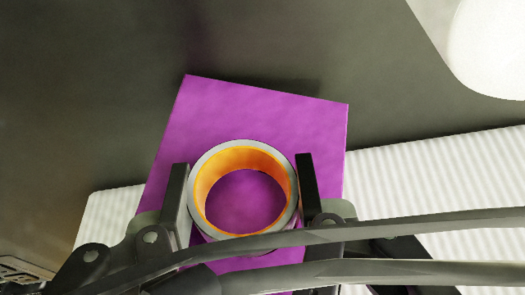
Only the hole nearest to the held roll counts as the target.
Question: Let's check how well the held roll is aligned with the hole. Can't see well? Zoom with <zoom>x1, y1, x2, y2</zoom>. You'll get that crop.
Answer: <zoom>150, 85, 360, 295</zoom>
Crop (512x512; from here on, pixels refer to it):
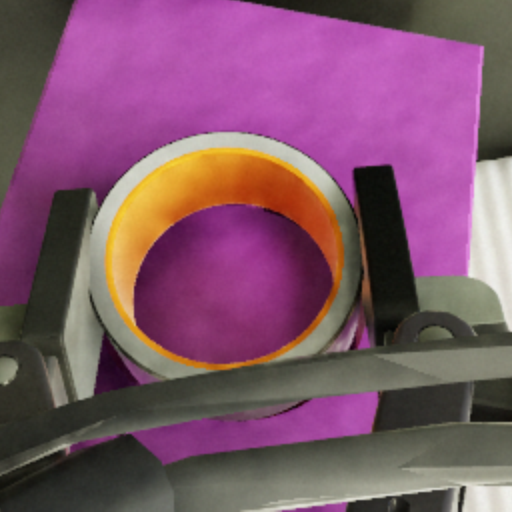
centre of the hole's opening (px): (232,288)
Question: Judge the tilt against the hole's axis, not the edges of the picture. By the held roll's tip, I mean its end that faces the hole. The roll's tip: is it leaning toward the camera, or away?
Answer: away
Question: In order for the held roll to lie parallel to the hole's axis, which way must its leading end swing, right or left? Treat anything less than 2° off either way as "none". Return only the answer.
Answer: left
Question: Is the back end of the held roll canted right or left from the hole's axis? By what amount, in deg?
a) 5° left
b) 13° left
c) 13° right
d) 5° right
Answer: a
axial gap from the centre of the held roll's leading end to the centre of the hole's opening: 3.4 mm
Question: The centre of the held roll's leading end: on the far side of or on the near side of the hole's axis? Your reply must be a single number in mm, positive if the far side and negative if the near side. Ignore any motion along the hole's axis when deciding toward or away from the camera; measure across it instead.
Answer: -3.2
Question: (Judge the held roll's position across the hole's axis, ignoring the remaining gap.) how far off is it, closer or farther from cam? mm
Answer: closer, 3.2 mm
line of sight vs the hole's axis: 25°
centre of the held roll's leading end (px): (234,296)
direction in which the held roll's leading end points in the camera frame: [0.00, 0.44, 0.90]
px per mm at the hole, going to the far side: 4.8
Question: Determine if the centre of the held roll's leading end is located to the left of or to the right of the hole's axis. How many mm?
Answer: right, 0.5 mm
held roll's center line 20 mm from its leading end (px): (229,259)
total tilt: 8°
